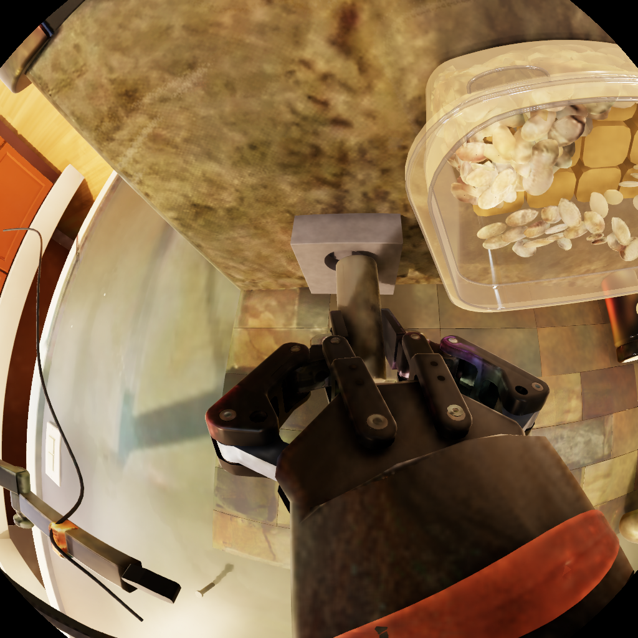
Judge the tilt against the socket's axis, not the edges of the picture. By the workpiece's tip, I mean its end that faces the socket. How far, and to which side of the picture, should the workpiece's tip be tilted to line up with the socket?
4.8° to the right
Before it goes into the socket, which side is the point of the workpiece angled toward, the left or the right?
It's angled toward the left.
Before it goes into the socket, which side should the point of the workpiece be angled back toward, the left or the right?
It should be angled back toward the right.
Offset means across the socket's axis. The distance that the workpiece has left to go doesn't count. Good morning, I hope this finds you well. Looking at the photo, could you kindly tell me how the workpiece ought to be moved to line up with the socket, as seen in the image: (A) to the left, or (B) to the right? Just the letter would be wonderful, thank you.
A
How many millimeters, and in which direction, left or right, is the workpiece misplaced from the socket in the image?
7 mm, right
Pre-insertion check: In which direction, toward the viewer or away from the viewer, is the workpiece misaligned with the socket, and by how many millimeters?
Toward the viewer, 4 mm
